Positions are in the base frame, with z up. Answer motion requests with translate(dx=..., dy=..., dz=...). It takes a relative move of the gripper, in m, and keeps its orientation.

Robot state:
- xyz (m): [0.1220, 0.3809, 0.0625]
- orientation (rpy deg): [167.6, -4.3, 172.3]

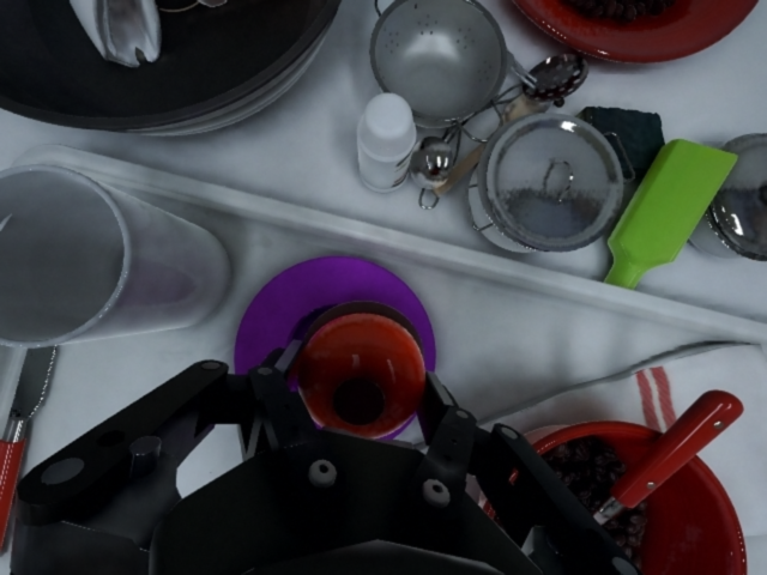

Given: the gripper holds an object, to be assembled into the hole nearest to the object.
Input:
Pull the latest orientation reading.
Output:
[167.6, -4.3, 172.3]
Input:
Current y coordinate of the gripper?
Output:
0.3809
